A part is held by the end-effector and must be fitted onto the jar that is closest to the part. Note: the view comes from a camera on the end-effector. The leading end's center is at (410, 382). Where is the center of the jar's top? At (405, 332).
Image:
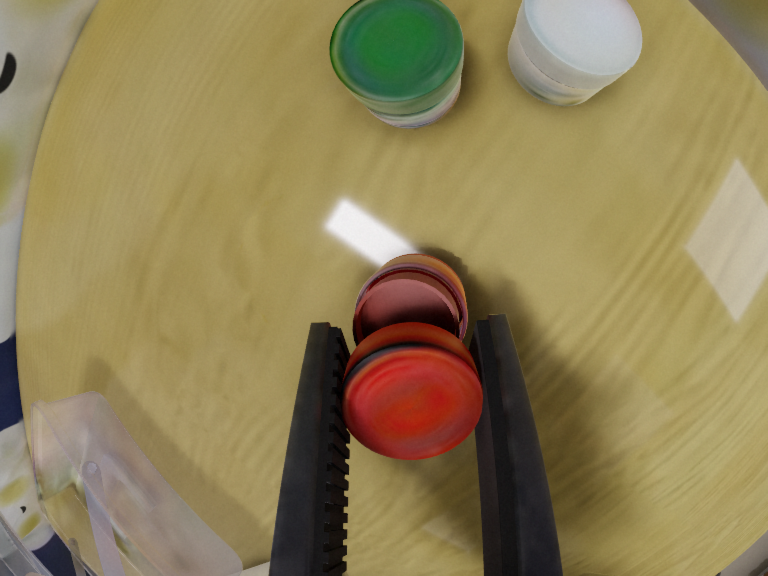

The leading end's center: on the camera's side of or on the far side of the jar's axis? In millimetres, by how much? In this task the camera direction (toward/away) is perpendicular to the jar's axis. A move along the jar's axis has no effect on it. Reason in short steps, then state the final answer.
Leading end at (410, 382), jar at (405, 332)
Gap along the axis ≈ 5.0 mm
Pushed straight on, it lands at (412, 373)
Its miss has a component of 37.7 px away from the camera
Scale that way ≈ 3.46 px/mm
Offset = 37.7 / 3.46 = 10.9 mm
=> 10.9 mm to the far side
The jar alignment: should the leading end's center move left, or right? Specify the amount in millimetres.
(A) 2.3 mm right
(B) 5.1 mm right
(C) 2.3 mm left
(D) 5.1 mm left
D
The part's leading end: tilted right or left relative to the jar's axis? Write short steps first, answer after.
Leading end at (410, 382)
10 mm back along its center line: (411, 404)
If it were straight, that would be at (405, 402)
The difference has a component of 6.1 px right
At about 4.33 px/mm, that's 6.1 / 4.33 = 1.4 mm
Its tail end leans asin(1.4 / 10) = 8° that way, so its leading end points left
=> Left
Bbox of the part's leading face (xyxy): [345, 321, 476, 433]
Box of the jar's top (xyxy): [352, 279, 459, 380]
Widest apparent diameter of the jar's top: 108 px
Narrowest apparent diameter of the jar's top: 100 px
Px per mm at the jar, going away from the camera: 3.6
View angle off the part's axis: 32°
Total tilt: 8°
